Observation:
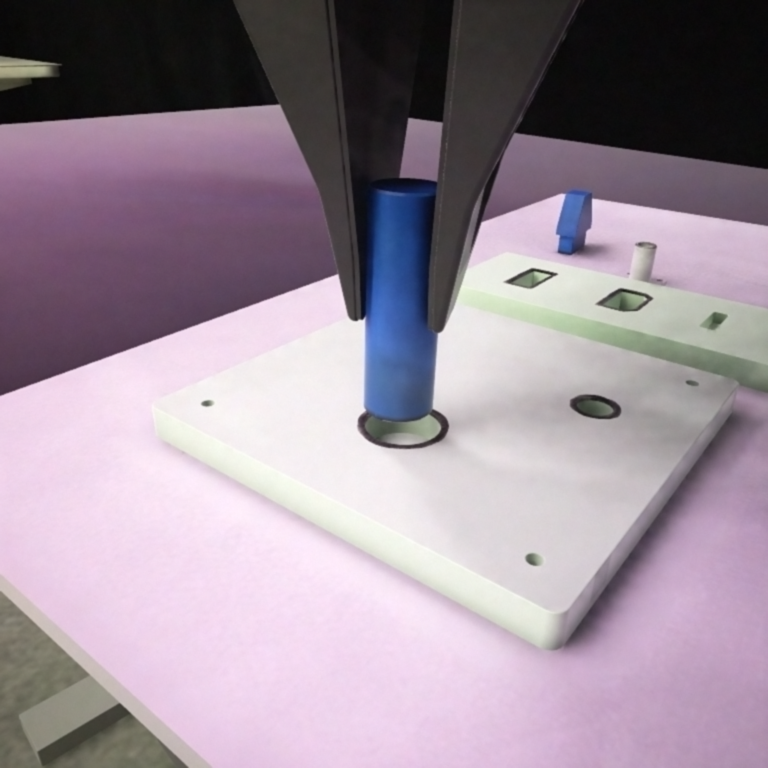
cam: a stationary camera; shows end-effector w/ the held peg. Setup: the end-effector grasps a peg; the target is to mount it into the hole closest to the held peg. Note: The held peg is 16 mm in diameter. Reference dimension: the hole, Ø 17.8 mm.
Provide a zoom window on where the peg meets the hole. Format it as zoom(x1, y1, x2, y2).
zoom(160, 40, 620, 500)
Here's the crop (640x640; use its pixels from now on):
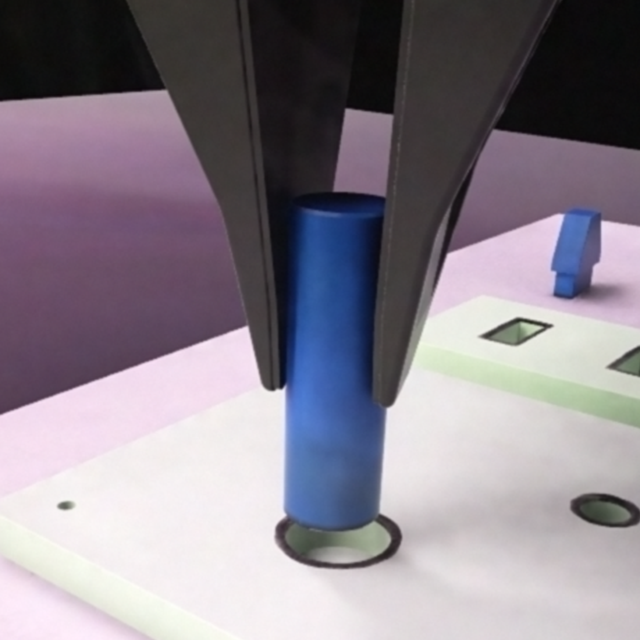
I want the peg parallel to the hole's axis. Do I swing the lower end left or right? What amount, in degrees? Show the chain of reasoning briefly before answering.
Lower end at (331, 510)
30 mm back along its center line: (339, 336)
If it were straight, that would be at (336, 336)
The difference has a component of 3.1 px right
At about 6.61 px/mm, that's 3.1 / 6.61 = 0.5 mm
Its back end leans asin(0.5 / 30) = 1° that way, so its lower end points left
Answer: Right, 1°
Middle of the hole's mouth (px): (337, 535)
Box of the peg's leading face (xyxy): [283, 487, 379, 534]
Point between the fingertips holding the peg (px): (332, 381)
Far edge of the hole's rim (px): (338, 509)
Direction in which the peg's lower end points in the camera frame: [-0.03, 0.89, 0.45]
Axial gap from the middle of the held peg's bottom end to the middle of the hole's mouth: 6.3 mm
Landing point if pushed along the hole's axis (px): (330, 542)
